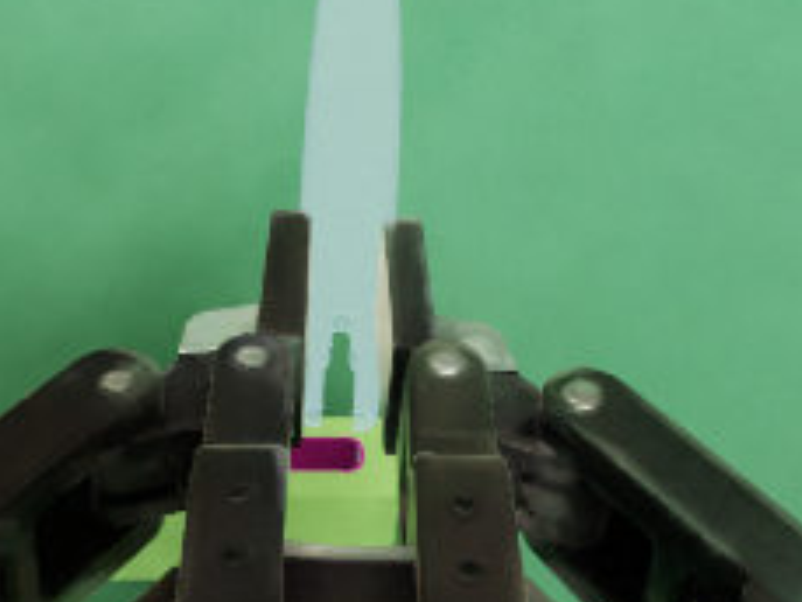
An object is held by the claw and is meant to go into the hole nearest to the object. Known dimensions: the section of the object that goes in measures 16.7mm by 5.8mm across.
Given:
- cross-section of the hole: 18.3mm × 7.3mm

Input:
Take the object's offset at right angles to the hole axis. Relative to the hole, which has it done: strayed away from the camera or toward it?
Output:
away

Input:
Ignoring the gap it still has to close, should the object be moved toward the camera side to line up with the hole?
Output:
Yes

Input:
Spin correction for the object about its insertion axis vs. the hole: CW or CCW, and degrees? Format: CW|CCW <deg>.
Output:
CCW 5.9

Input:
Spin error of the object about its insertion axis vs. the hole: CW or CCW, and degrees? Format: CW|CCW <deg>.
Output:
CW 5.9

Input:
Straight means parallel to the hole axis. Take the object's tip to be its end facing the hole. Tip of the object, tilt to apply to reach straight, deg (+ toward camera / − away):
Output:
-8.9°

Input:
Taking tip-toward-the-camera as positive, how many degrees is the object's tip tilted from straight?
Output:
8.9 degrees

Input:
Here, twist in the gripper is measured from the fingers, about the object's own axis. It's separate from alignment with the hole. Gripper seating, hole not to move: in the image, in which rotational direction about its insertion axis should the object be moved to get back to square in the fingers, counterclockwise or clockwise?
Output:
Counterclockwise

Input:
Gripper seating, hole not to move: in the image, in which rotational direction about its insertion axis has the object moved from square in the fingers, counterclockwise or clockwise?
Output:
Clockwise

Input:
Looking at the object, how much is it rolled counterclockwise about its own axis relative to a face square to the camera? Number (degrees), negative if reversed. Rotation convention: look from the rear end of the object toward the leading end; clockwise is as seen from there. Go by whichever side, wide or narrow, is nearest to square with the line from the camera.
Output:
-2.2
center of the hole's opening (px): (315, 454)
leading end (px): (337, 417)
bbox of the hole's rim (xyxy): [271, 438, 359, 470]
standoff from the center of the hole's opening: 11.1 mm
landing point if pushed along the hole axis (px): (335, 447)
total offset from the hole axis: 4.3 mm
